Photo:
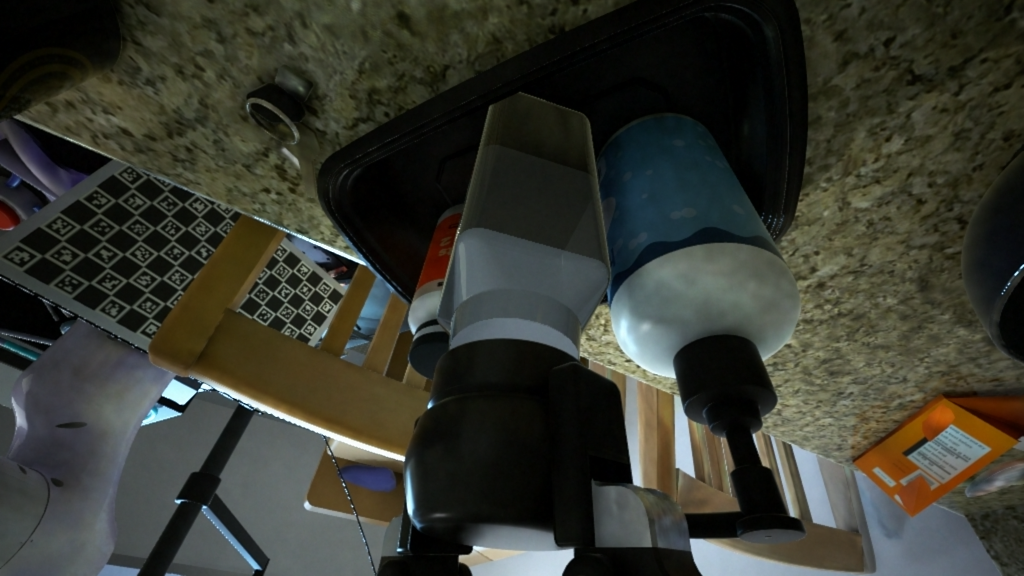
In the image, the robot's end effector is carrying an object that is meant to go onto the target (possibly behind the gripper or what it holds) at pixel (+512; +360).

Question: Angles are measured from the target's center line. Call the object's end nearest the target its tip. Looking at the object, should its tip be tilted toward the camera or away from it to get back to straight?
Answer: away
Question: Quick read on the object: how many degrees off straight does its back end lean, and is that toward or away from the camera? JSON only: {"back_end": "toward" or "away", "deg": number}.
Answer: {"back_end": "away", "deg": 4}
